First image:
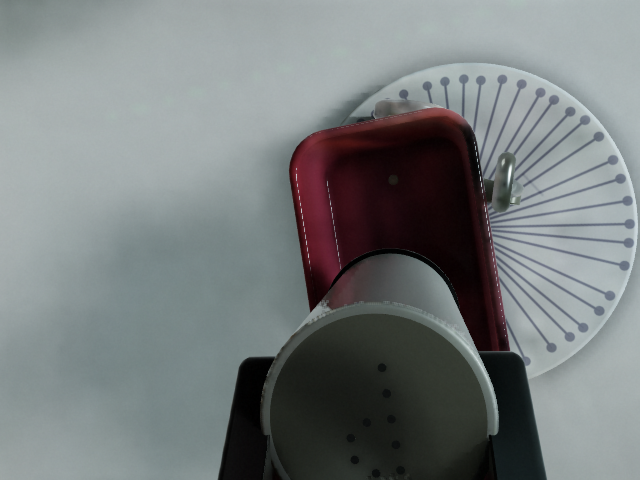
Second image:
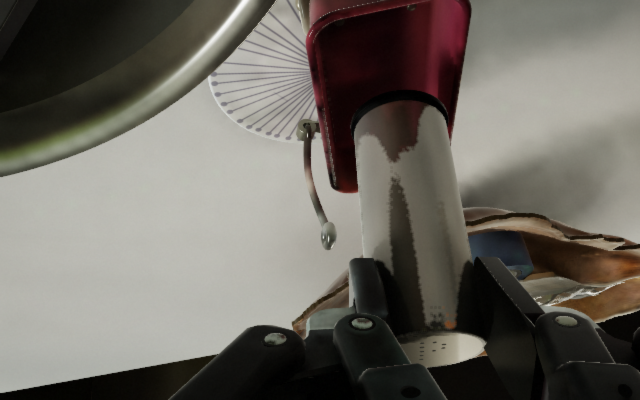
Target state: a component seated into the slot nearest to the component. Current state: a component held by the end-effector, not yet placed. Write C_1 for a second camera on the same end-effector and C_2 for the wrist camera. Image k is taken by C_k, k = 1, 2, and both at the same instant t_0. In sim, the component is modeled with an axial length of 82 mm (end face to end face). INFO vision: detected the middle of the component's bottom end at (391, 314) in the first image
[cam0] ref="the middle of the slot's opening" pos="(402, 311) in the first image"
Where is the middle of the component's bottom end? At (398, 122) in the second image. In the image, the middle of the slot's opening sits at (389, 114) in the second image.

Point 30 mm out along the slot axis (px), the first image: (382, 328)

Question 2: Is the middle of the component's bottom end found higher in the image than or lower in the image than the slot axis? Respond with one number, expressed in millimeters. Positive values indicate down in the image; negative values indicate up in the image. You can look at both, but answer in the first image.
0

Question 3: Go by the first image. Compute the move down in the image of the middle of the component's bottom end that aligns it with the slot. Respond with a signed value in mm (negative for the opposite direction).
0

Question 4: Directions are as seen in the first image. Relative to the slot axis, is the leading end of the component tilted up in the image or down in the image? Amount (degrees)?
2° up

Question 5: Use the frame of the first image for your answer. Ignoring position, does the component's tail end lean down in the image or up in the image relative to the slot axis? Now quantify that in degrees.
2° down
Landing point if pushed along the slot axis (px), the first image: (393, 312)
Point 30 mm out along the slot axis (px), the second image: (409, 185)
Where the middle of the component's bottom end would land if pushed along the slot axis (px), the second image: (395, 112)
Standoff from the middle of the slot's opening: 4 mm
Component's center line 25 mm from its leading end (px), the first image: (388, 334)

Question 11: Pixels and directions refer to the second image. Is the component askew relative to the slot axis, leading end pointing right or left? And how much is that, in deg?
7° right

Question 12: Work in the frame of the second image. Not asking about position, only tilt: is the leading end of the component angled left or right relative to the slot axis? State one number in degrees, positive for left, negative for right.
-7
